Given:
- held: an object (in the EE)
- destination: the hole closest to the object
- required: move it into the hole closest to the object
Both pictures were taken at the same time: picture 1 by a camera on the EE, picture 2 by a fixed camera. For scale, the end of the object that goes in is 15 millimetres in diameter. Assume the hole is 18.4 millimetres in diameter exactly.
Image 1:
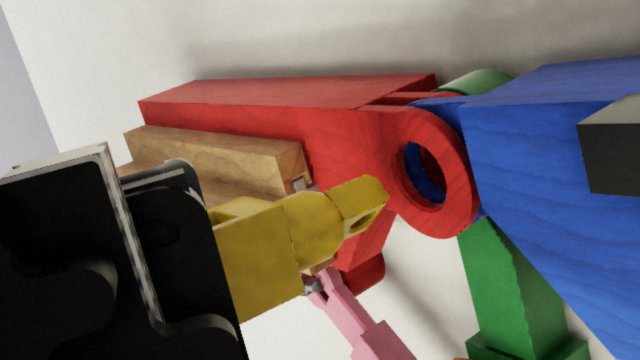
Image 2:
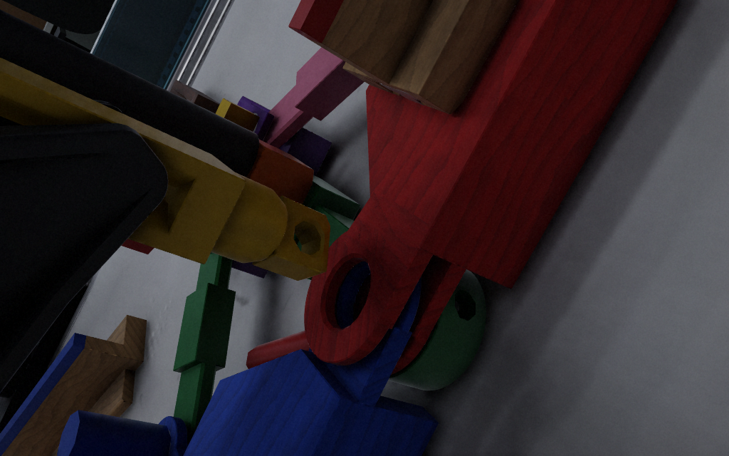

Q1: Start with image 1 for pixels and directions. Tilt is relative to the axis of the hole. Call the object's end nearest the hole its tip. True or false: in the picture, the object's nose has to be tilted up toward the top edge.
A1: True
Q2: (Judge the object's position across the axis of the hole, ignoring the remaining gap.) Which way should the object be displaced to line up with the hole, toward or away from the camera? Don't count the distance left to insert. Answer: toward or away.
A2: toward
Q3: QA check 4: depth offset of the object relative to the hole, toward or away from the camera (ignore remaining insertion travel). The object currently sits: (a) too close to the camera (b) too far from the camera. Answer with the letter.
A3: b
